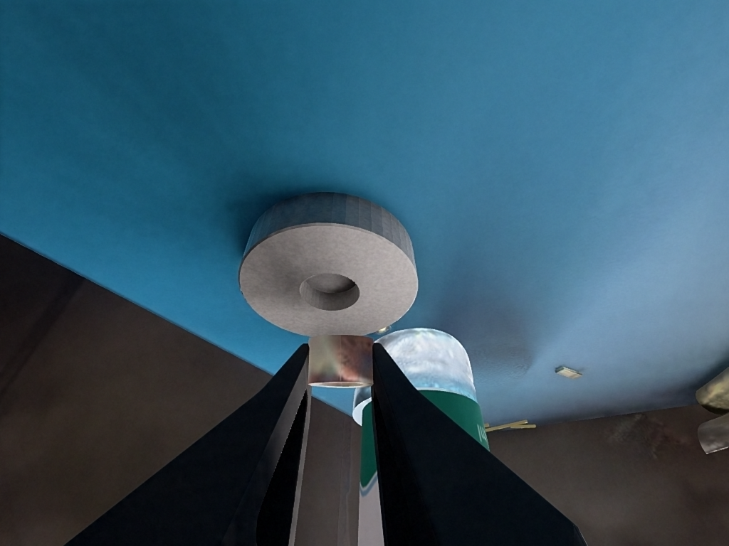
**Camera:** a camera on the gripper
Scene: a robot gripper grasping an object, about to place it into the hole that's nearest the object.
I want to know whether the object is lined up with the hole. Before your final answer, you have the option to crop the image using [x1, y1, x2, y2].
[280, 240, 440, 400]
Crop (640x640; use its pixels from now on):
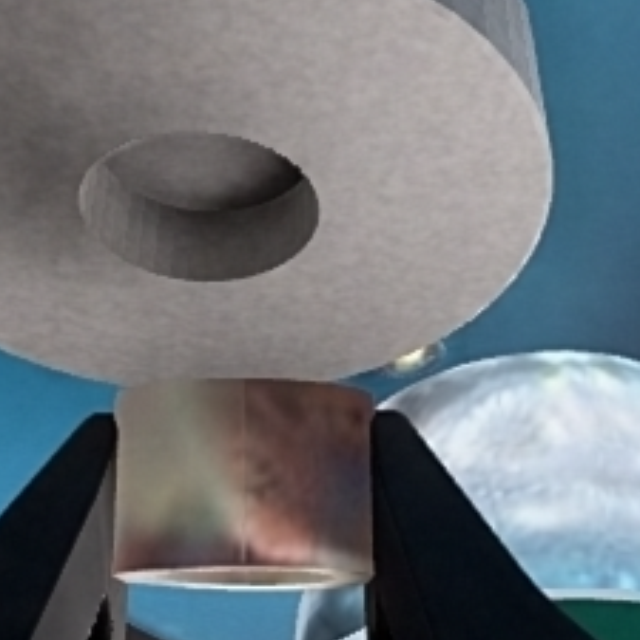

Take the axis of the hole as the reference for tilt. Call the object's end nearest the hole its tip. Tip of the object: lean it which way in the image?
Right

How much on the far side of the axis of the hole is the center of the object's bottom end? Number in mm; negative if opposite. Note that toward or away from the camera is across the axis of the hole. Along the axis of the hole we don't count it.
0

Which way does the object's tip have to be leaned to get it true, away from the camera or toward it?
Away

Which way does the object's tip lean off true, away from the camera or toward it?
Toward

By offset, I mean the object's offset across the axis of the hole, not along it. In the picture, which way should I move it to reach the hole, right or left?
left

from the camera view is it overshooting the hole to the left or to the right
to the right
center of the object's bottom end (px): x=246, y=398
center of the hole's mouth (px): x=199, y=211
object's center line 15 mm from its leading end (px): x=242, y=585
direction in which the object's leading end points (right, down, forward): [-0.01, -0.94, 0.34]
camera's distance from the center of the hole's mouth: 12.5 cm
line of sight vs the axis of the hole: 51 deg
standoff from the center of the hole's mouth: 20 mm
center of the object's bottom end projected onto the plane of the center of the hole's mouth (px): x=253, y=216
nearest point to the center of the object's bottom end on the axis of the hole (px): x=185, y=393
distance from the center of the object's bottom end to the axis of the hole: 5 mm
